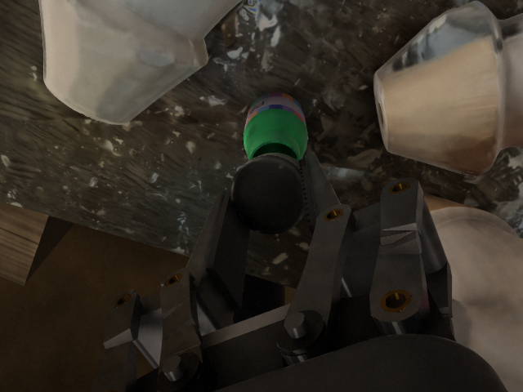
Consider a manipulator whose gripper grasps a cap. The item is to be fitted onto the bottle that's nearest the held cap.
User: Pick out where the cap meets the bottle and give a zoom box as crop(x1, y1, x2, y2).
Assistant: crop(170, 120, 330, 280)
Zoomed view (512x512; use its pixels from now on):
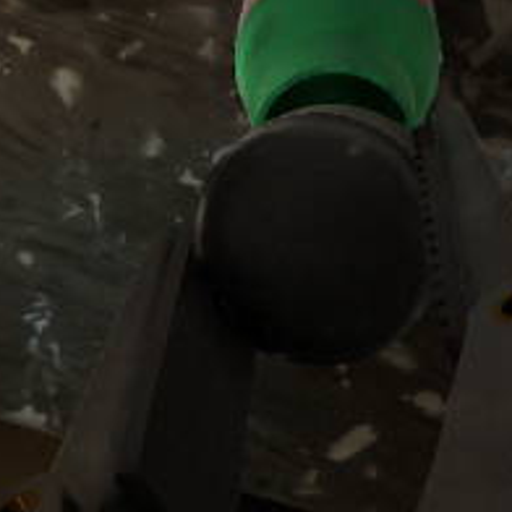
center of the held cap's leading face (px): (333, 224)
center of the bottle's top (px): (335, 144)
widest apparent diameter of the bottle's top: 167 px
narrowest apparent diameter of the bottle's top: 151 px
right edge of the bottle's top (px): (419, 146)
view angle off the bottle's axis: 23.7°
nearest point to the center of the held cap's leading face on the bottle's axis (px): (333, 225)
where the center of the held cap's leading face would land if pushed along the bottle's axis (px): (335, 144)
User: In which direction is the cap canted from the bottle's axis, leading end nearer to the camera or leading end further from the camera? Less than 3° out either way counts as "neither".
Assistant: further
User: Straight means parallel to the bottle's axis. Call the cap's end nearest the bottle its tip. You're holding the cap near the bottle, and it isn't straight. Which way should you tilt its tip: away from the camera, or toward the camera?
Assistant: toward
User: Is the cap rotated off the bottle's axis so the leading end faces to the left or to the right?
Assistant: right
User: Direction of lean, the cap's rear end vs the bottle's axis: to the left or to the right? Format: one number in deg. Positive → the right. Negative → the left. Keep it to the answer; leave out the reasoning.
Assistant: -8.6
